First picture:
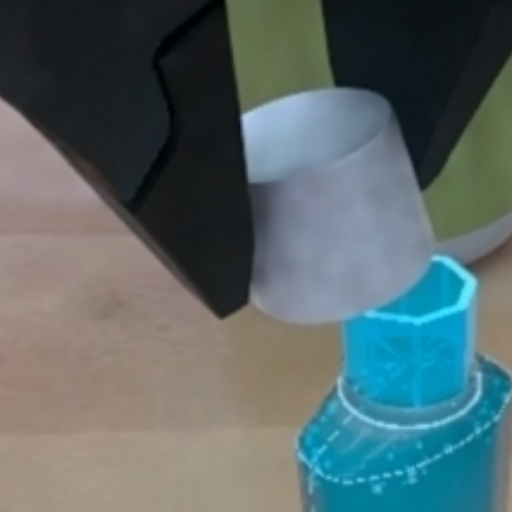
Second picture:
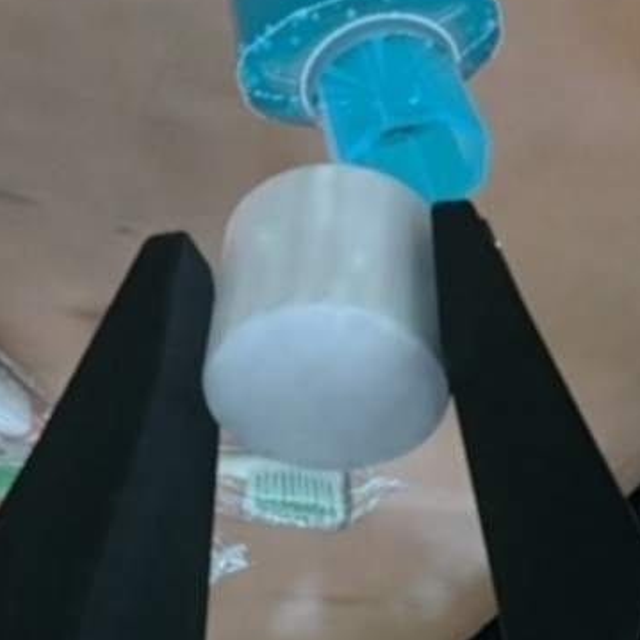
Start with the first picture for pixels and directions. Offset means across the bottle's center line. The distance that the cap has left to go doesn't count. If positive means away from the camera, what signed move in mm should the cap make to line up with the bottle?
+7 mm
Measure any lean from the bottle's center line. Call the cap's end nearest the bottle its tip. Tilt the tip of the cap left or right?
Left
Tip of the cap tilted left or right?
Right
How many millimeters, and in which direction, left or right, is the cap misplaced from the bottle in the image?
8 mm, left
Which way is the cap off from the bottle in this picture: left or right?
left
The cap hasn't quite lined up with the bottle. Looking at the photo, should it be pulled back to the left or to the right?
It should be pulled back to the right.
